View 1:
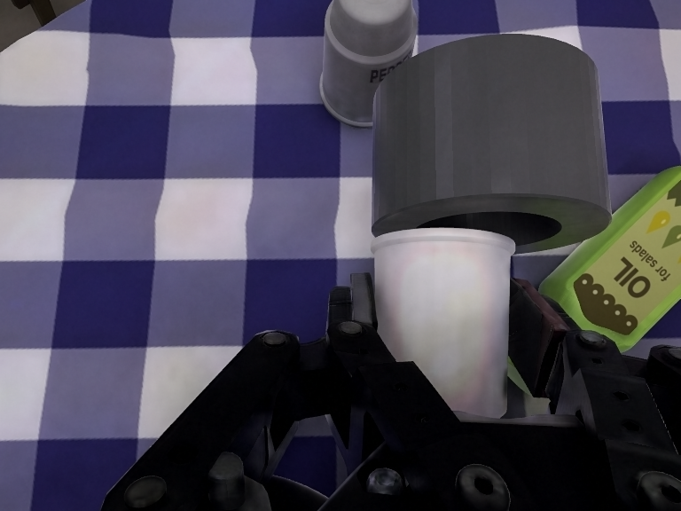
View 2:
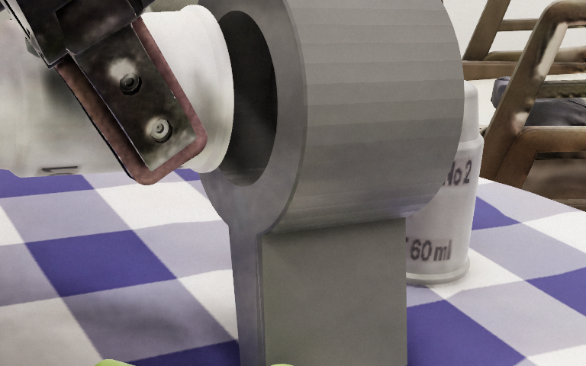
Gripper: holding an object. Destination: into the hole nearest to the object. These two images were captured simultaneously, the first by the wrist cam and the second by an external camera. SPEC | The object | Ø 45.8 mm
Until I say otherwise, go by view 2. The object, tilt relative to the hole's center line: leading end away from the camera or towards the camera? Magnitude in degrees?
Towards, 1°
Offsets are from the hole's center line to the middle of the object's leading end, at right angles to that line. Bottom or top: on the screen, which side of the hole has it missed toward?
top
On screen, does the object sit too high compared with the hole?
Yes
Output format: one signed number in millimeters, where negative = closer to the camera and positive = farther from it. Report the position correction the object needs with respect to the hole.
-13.7
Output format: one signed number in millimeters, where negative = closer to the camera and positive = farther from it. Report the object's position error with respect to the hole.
13.7
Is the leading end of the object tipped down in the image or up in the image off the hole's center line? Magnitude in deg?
Up, 1°
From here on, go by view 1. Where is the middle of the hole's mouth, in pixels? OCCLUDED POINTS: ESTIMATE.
[484, 233]
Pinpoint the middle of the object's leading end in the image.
[440, 244]
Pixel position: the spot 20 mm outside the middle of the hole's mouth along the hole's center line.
[486, 294]
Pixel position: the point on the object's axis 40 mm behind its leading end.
[439, 370]
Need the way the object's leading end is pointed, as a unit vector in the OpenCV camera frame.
[0.05, -0.98, 0.19]
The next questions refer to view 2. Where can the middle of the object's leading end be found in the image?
[200, 89]
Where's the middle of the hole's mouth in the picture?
[236, 99]
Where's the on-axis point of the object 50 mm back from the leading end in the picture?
[13, 99]
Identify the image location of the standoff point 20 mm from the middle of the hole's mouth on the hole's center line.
[164, 102]
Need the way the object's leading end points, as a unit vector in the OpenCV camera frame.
[0.88, -0.10, 0.46]
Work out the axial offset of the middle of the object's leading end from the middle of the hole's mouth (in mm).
4.2 mm
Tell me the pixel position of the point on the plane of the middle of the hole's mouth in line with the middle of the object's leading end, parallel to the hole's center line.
[214, 89]
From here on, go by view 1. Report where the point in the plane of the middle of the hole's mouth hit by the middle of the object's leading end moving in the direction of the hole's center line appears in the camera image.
[440, 232]
